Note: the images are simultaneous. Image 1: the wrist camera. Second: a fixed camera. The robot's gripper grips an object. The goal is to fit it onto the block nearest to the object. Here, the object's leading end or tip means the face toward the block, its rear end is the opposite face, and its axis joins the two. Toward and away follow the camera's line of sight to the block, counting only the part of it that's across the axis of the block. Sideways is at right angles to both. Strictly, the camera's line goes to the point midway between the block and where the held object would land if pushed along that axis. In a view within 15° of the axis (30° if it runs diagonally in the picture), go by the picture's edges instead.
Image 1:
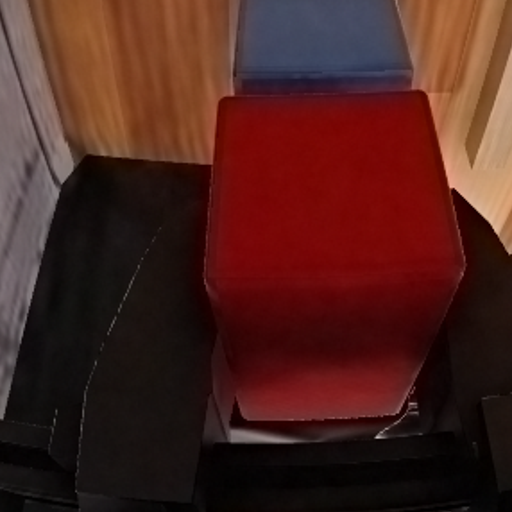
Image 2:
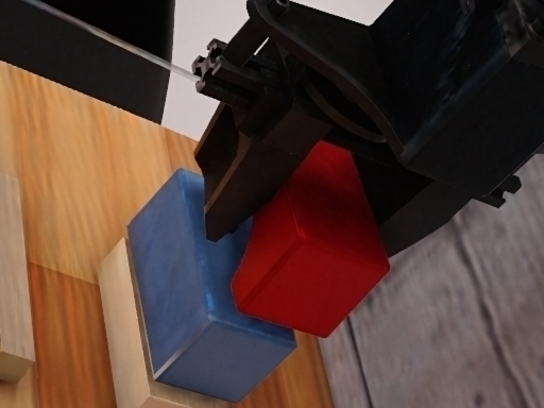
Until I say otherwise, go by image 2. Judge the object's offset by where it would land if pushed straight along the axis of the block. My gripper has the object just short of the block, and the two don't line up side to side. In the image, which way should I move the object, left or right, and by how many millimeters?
Left, 2 mm
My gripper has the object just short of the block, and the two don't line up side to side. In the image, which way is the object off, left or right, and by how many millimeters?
Right, 2 mm
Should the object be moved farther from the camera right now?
Yes
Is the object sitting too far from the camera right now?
No
